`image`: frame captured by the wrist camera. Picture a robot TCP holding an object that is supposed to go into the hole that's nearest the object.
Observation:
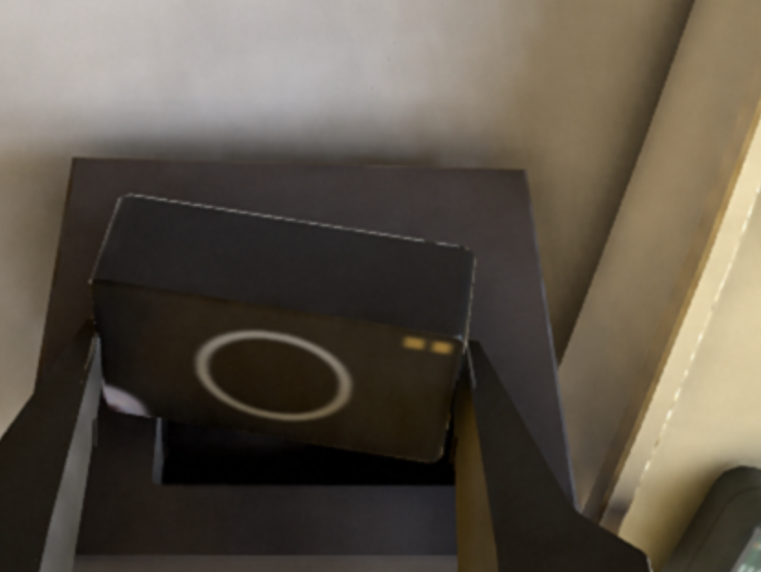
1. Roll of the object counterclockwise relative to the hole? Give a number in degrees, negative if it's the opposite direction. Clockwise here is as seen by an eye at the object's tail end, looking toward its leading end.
-10

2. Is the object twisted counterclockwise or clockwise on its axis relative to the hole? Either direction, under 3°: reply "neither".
Clockwise

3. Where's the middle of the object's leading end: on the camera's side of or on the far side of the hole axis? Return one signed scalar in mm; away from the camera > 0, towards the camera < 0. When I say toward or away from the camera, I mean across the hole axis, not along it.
0

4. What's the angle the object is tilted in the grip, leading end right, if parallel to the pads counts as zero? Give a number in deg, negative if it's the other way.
+2

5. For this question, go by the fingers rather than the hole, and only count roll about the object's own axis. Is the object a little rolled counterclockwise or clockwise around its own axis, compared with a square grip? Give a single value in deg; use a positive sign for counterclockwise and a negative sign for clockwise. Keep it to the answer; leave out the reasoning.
-8
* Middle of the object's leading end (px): [280, 394]
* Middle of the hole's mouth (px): [321, 437]
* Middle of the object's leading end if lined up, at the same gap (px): [325, 400]
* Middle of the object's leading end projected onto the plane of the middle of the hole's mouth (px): [278, 432]
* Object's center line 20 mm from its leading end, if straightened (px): [287, 281]
